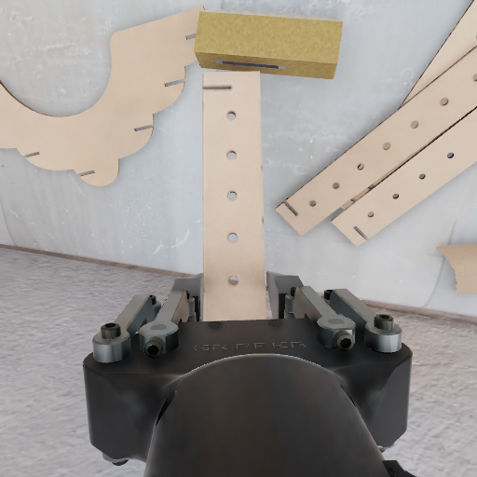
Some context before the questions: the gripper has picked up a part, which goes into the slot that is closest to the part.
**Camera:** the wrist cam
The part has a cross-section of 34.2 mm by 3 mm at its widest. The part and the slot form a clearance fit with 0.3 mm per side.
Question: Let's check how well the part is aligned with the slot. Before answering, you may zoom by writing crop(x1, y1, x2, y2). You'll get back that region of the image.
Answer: crop(130, 20, 400, 290)
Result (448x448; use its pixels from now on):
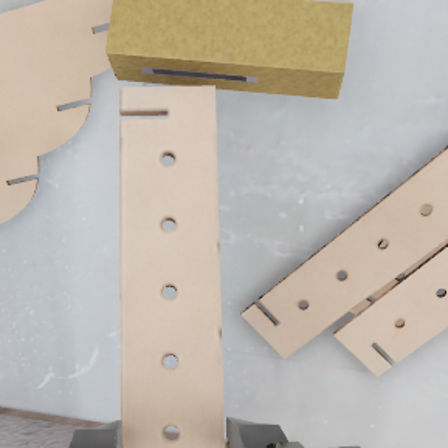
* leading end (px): [167, 88]
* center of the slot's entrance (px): [199, 75]
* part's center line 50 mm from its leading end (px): [169, 221]
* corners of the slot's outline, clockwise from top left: [151, 68], [246, 76], [246, 81], [153, 73]
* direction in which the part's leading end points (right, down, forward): [-0.02, -0.99, 0.15]
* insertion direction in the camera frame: [0.14, -0.99, 0.06]
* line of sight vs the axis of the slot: 64°
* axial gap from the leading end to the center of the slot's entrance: 8.7 mm
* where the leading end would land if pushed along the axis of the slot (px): [170, 65]
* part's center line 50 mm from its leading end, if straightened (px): [147, 224]
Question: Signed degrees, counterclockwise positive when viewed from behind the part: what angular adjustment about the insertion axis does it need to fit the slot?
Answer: +6
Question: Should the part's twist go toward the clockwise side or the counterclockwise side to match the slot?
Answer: counterclockwise
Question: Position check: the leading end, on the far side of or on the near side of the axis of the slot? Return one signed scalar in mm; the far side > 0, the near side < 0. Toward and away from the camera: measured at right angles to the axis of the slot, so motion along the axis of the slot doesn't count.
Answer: -3.6
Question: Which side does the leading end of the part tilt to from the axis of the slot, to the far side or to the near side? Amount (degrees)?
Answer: far side, 6°
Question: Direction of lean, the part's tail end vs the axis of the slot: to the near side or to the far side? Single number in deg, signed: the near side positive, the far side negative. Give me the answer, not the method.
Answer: 6
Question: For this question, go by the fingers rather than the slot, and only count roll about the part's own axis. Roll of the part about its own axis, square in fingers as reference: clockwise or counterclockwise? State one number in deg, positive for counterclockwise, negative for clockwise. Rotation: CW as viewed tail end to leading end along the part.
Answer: 3
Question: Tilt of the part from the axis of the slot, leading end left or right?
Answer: left
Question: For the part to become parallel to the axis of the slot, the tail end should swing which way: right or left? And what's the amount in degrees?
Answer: left, 9°
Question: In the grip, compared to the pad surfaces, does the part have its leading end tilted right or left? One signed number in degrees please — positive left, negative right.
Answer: -1
